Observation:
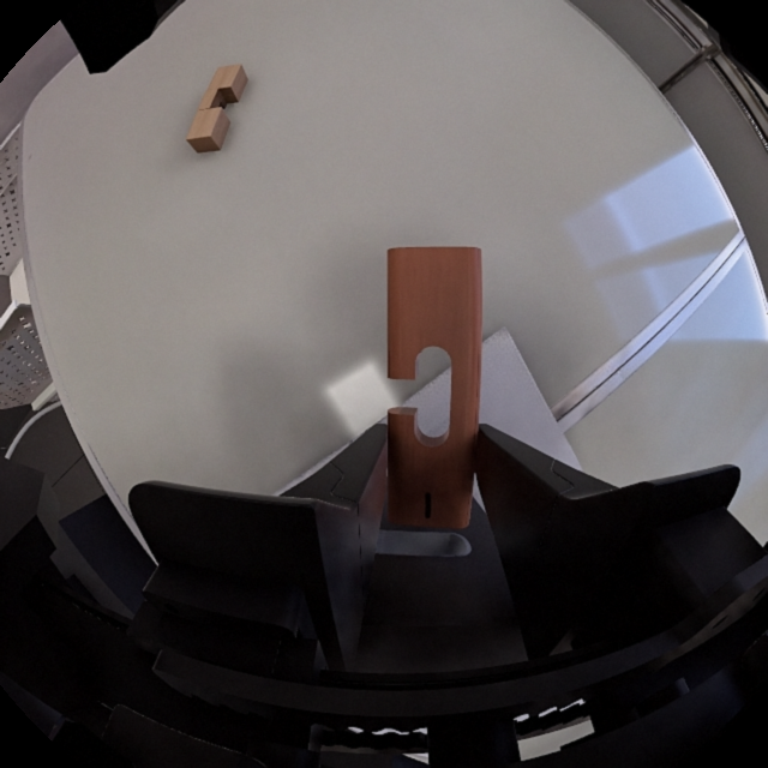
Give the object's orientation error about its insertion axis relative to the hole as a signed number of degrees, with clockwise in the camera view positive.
14°
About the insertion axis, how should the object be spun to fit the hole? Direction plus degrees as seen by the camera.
CCW 14°
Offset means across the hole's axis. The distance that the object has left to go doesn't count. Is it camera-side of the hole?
No.
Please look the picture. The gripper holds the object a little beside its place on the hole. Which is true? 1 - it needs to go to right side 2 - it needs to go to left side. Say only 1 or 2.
2
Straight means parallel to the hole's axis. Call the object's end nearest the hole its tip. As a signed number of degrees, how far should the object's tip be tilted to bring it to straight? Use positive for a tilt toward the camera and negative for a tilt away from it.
+6°
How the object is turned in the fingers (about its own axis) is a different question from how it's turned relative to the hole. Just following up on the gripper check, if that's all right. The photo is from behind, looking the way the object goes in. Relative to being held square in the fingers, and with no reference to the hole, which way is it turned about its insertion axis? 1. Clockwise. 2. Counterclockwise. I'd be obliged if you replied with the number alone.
1
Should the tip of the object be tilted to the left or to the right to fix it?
The tip should be tilted to the left.
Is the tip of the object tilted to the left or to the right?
The tip is tilted to the right.
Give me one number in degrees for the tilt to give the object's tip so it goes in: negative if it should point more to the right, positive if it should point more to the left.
+5°
